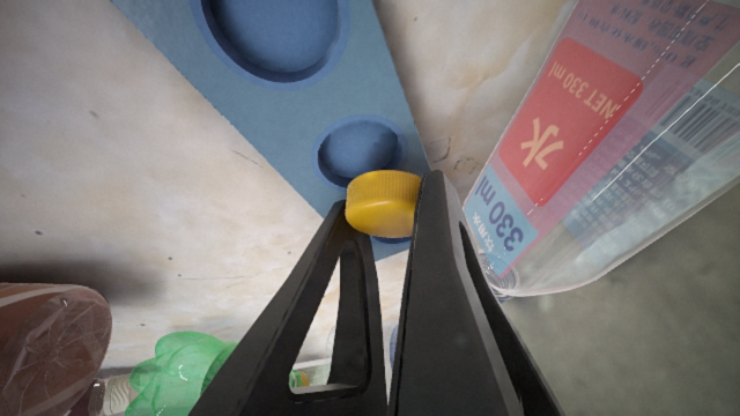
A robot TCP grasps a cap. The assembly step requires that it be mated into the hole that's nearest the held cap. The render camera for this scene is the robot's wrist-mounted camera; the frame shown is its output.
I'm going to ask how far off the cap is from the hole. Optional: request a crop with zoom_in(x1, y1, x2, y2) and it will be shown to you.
zoom_in(260, 50, 460, 250)
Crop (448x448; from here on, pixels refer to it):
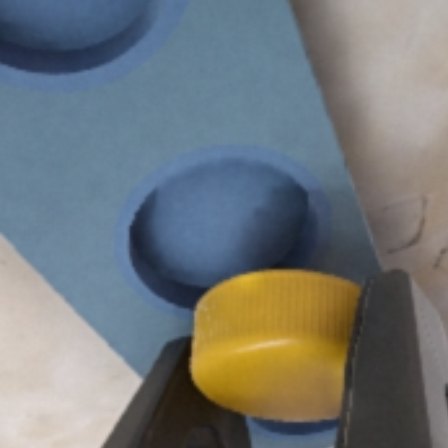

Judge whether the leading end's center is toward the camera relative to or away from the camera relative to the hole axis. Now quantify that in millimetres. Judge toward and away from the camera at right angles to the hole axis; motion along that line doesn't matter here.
away, 5.6 mm

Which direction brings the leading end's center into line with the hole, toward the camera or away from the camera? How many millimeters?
toward, 5.6 mm

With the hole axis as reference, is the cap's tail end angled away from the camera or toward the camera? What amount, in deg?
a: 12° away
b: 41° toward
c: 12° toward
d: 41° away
a

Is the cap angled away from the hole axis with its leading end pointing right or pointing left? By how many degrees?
right, 17°

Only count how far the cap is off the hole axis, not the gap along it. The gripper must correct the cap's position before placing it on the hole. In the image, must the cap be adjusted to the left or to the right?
To the left

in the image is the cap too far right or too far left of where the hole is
too far right

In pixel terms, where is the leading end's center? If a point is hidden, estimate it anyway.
[290, 323]

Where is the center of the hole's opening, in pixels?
[225, 243]

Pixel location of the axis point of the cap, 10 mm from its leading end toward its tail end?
[287, 382]

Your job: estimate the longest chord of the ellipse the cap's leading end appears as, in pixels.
194 px

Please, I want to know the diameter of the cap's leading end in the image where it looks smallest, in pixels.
95 px

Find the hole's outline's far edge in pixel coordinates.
[244, 307]

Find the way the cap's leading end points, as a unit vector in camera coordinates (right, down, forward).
[0.08, -0.89, 0.44]

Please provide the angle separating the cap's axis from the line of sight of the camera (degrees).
61°

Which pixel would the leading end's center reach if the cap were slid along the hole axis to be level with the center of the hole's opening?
[270, 257]
